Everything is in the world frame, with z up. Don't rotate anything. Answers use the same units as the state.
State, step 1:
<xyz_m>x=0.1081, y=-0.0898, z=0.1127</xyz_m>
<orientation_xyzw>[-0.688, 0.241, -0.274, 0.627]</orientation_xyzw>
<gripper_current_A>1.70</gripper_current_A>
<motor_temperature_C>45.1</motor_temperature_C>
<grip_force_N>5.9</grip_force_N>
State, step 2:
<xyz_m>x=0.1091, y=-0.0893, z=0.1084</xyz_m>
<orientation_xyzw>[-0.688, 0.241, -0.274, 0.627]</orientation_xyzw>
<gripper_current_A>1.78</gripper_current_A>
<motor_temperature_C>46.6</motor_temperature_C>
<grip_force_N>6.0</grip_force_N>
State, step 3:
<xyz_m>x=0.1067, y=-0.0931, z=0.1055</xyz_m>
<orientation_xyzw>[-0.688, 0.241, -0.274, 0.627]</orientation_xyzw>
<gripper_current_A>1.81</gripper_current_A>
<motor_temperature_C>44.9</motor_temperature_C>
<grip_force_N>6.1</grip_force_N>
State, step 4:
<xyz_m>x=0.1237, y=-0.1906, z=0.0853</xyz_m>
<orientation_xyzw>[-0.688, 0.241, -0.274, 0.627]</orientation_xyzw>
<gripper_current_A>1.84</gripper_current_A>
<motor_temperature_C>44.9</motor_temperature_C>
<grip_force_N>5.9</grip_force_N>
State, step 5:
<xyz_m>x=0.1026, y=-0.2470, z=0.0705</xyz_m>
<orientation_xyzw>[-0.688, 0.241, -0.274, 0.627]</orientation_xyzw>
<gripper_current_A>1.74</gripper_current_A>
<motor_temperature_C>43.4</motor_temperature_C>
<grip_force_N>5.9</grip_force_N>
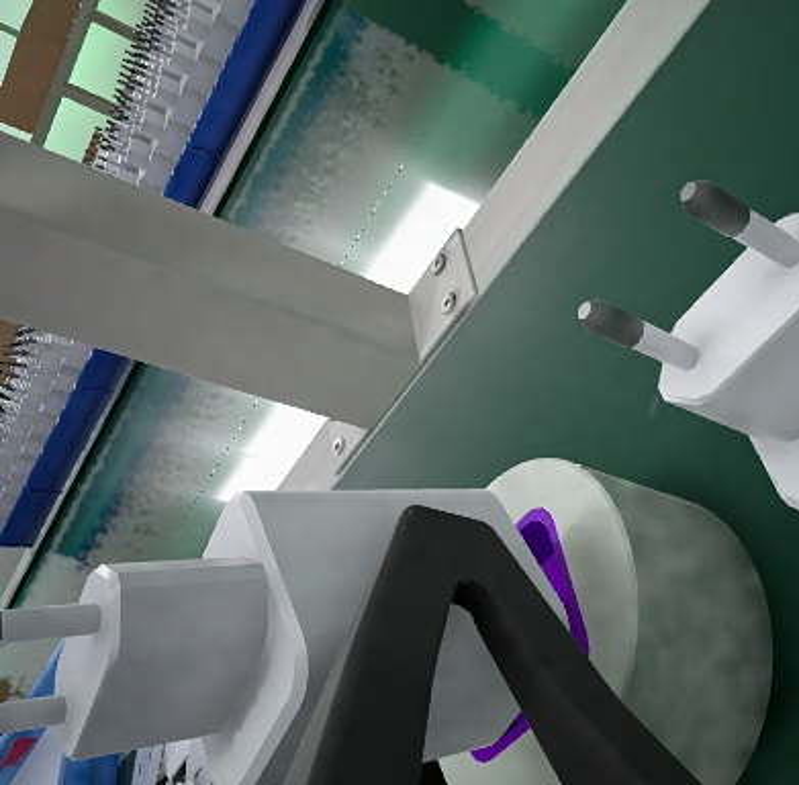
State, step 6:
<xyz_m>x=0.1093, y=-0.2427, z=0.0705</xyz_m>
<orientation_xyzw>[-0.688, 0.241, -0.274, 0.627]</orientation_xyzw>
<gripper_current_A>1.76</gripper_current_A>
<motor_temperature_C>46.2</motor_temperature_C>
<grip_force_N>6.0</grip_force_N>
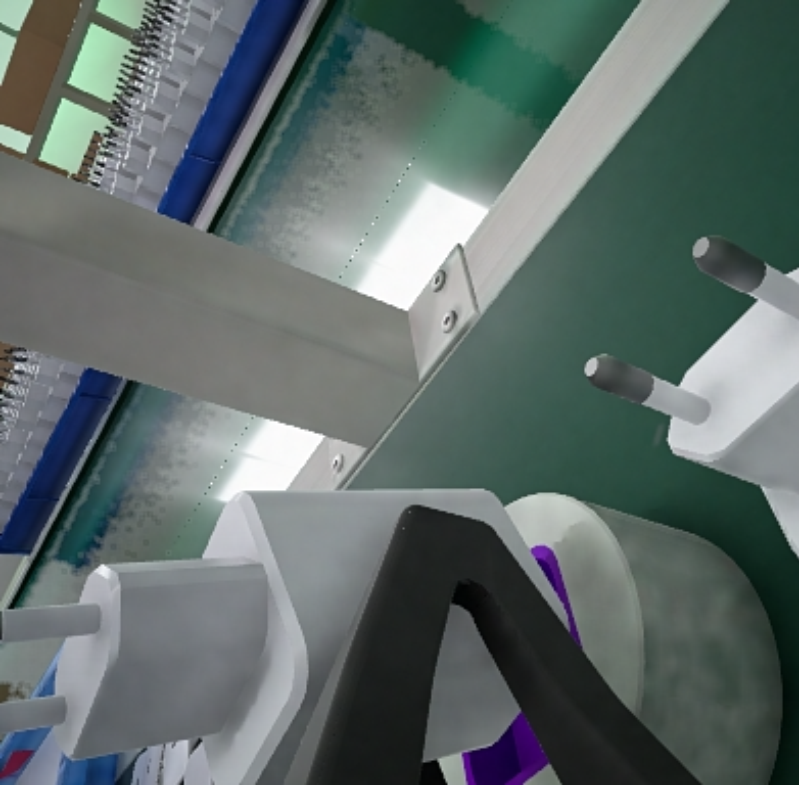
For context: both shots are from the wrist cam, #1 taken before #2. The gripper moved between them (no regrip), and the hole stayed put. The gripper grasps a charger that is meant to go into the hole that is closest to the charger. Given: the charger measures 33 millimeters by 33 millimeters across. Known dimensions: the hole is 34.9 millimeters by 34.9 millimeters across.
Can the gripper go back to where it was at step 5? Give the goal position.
x=0.1026, y=-0.2470, z=0.0705
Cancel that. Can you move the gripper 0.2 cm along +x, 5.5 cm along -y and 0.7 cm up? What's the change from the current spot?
x=0.0020, y=-0.0550, z=0.0070
